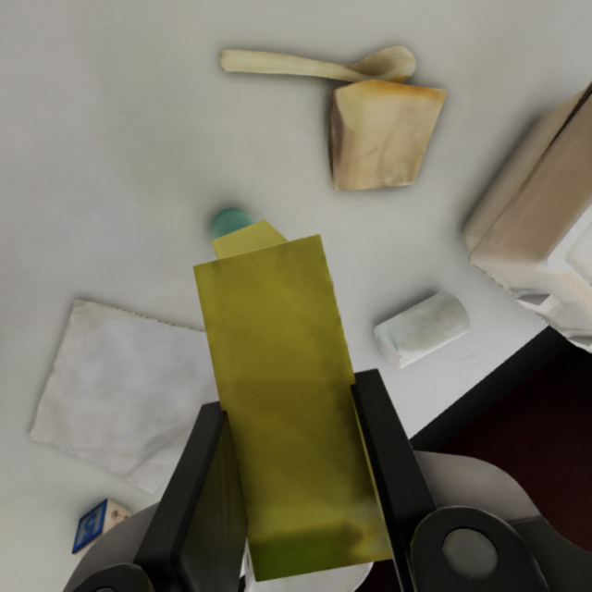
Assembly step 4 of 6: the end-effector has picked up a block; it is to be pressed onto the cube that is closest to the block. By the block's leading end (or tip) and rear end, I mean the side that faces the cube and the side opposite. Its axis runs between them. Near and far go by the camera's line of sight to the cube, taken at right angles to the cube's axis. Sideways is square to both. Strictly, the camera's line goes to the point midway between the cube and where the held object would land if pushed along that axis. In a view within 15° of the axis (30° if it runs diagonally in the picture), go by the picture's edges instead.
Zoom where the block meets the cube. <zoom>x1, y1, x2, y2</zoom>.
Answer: <zoom>70, 150, 430, 510</zoom>
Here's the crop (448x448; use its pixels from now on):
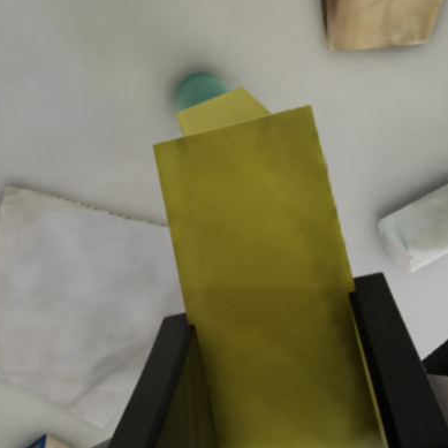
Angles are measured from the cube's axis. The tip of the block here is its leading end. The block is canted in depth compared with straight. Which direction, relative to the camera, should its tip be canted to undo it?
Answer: Toward the camera
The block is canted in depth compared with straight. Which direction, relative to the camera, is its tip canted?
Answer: Away from the camera
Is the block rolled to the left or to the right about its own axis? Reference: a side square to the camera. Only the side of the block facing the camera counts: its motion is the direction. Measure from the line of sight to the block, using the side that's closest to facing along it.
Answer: left
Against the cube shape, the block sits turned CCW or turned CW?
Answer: CW
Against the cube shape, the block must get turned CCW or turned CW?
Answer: CCW
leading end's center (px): (273, 268)
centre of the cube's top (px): (282, 223)
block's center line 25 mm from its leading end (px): (270, 355)
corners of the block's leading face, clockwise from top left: (153, 143), (310, 103), (373, 372), (244, 397)
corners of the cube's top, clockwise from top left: (203, 196), (325, 147), (349, 246), (243, 293)
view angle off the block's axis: 30°
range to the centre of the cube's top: 10.7 cm
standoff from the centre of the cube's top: 16 mm
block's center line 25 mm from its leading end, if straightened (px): (321, 361)
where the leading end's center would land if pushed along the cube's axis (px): (253, 228)
